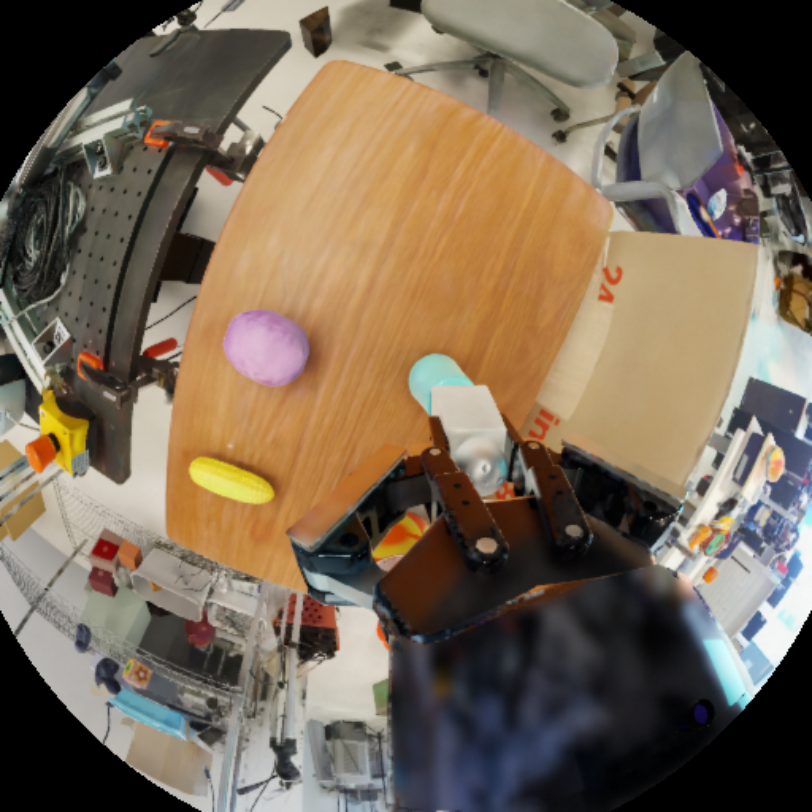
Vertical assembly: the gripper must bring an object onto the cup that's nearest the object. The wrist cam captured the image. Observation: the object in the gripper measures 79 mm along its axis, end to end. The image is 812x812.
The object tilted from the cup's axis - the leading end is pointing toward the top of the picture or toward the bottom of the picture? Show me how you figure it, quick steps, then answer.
Leading end at (458, 411)
50 mm back along its center line: (473, 449)
If it were straight, that would be at (486, 445)
The difference has a component of 4.4 px toward the bottom of the picture
At about 1.82 px/mm, that's 4.4 / 1.82 = 2.4 mm
Its back end leans asin(2.4 / 50) = 3° that way, so its leading end points toward the top of the picture
=> Up

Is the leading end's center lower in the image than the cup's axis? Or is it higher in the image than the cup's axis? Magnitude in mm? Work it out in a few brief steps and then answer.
Leading end at (458, 411), cup at (454, 403)
Gap along the axis ≈ 21.9 mm
Pushed straight on, it lands at (450, 400)
Its miss has a component of 2.7 px toward the top of the picture
Scale that way ≈ 1.35 px/mm
Offset = 2.7 / 1.35 = 2.0 mm
=> Higher, 2.0 mm

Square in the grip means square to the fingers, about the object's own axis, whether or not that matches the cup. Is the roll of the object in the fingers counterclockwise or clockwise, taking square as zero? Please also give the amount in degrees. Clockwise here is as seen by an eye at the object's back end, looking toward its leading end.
0 degrees

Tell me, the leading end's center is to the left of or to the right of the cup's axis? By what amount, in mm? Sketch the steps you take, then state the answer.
Leading end at (458, 411), cup at (454, 403)
Gap along the axis ≈ 21.9 mm
Pushed straight on, it lands at (450, 400)
Its miss has a component of 4.5 px left
Scale that way ≈ 1.37 px/mm
Offset = 4.5 / 1.37 = 3.3 mm
=> Left, 3.3 mm

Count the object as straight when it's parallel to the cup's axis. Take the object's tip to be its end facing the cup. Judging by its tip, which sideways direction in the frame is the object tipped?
Right

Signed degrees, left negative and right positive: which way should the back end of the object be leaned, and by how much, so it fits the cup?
+7°
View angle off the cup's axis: 24 degrees
